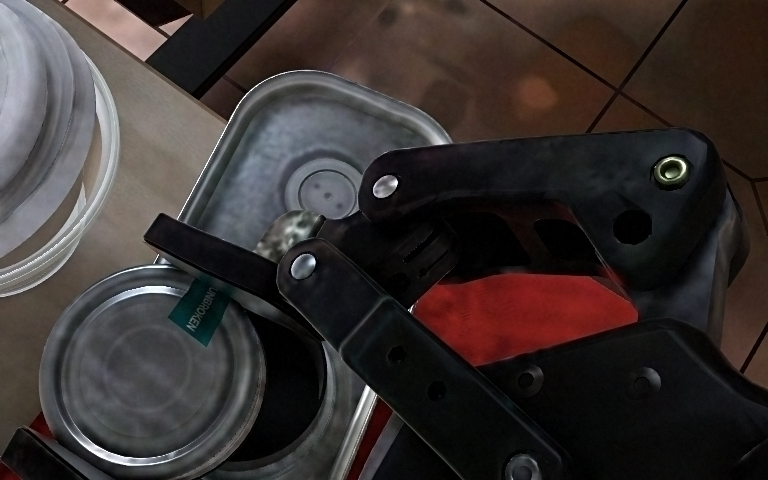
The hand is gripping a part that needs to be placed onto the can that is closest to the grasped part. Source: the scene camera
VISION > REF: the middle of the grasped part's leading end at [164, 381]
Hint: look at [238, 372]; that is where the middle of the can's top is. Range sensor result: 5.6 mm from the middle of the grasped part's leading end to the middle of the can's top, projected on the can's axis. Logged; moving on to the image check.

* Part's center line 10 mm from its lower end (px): [151, 371]
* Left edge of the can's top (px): [147, 369]
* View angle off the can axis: 15°
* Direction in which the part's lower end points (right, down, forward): [0.05, 0.33, 0.94]
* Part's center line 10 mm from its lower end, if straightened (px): [160, 368]
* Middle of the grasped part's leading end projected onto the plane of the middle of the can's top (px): [166, 387]
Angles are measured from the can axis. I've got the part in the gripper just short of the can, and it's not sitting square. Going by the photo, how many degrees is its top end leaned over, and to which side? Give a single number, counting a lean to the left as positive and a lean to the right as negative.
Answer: 10°
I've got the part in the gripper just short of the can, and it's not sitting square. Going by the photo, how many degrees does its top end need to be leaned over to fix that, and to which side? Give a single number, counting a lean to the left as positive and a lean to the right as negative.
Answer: -10°
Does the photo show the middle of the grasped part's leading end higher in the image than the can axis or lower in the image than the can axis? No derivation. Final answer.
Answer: Lower
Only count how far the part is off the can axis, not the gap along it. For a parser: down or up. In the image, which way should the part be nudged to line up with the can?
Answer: up
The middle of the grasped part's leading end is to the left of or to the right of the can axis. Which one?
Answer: Left
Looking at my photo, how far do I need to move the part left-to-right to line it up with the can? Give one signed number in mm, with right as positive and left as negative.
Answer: +15.0 mm
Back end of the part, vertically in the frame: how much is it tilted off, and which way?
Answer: 3°, down
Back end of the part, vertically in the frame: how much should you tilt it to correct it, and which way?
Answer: 3°, up
